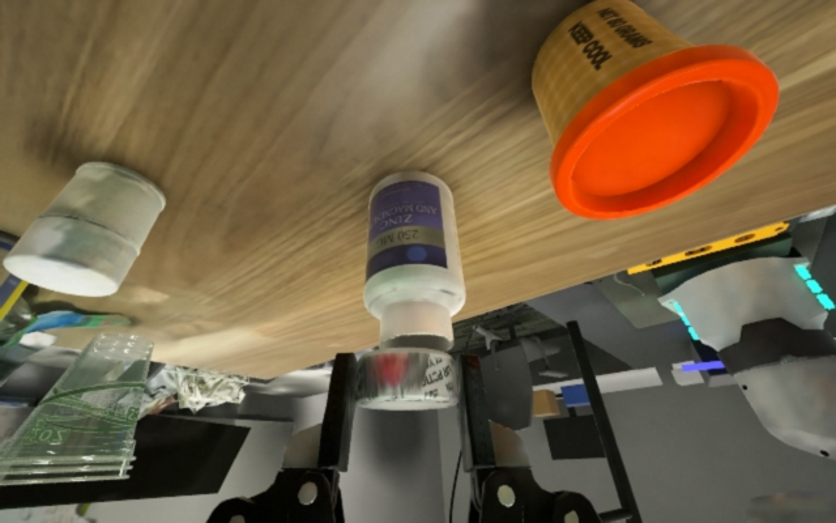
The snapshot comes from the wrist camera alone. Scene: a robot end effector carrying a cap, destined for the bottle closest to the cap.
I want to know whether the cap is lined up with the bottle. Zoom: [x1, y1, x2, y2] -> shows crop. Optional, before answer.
[320, 290, 480, 450]
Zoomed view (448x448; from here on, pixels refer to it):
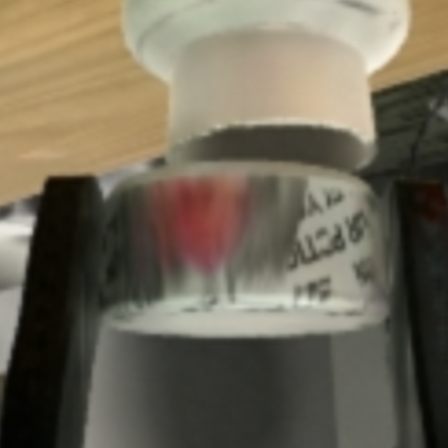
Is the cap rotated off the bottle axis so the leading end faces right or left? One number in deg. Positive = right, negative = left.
1
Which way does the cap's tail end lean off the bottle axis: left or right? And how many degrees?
1 degree left
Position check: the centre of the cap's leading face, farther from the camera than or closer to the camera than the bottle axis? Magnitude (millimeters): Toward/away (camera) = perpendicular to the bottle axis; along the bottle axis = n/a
1.4 mm farther
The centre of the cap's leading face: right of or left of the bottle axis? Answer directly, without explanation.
left
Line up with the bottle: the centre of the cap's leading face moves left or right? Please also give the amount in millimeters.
4.7 mm right
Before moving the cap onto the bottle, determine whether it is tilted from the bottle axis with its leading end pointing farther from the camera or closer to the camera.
closer
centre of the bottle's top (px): (272, 158)
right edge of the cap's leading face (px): (372, 188)
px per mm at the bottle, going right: 6.8
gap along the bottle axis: 4.1 mm
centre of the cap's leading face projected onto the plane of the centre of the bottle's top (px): (240, 162)
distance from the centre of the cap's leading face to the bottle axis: 4.9 mm
